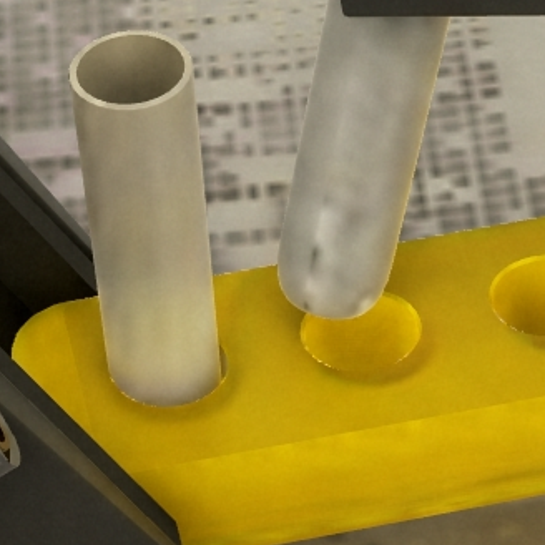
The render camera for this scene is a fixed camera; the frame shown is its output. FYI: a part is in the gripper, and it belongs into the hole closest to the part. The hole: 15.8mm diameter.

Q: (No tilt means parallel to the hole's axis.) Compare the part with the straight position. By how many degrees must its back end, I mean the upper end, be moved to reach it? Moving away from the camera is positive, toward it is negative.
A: -11°
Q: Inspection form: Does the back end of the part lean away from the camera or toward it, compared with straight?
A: The back end leans 11° away from the camera.
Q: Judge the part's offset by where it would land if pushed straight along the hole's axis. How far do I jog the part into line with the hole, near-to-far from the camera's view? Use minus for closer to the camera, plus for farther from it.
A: -0.9 mm
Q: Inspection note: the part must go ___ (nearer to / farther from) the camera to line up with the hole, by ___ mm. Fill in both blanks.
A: Nearer to, 0.9 mm
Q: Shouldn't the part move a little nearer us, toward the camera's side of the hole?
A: Yes
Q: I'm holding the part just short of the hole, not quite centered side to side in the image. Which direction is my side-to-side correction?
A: Rightward.
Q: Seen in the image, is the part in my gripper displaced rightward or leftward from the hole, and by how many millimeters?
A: Leftward, 4.6 mm
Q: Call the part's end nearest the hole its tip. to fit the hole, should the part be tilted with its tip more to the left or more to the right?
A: right
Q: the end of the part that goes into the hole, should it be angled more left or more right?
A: right
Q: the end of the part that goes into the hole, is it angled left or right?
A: left
